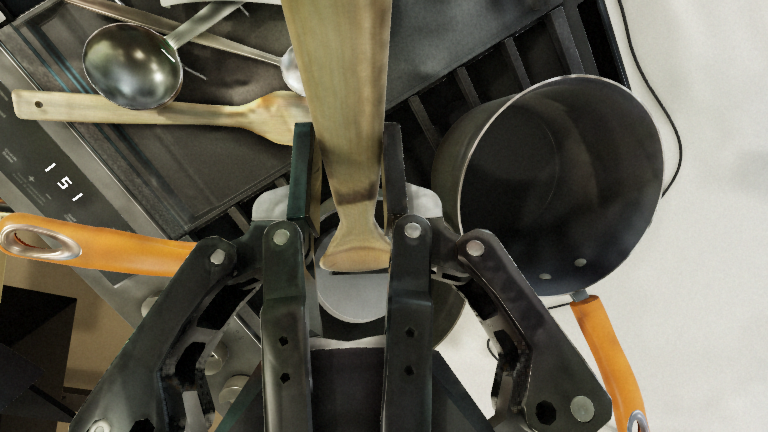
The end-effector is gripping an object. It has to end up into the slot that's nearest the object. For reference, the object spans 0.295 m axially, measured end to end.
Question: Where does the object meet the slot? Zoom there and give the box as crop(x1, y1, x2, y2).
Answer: crop(330, 120, 540, 330)
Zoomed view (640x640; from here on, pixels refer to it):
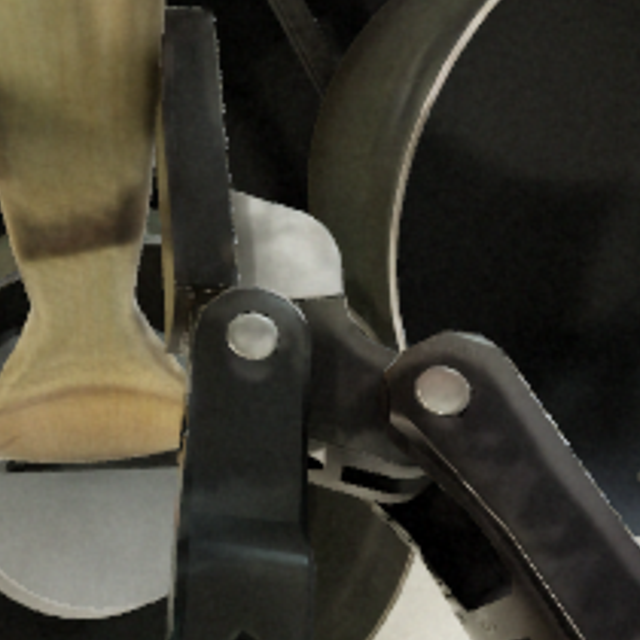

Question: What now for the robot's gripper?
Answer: Tilt the object's rear end 11° to the right, pivoting on its leading end. Shift the object 3.6 mm to the right and 2.6 mm toward the top of the picture. Then slide it straight in.

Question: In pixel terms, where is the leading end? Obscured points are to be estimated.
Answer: (95, 453)

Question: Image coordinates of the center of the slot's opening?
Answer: (100, 455)

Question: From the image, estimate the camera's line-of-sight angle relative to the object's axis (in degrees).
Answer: 13

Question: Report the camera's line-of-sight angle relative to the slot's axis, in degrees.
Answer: 16

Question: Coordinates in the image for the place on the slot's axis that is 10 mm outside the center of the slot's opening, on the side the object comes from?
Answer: (106, 448)

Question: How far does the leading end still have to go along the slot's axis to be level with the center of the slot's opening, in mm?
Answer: Can't tell exactly from this far: probably 0 to 30 mm. A closer look would help.

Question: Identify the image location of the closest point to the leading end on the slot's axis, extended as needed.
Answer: (107, 446)

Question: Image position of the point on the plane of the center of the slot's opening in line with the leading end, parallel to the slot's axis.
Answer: (88, 462)

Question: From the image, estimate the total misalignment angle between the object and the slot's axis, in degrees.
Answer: 11
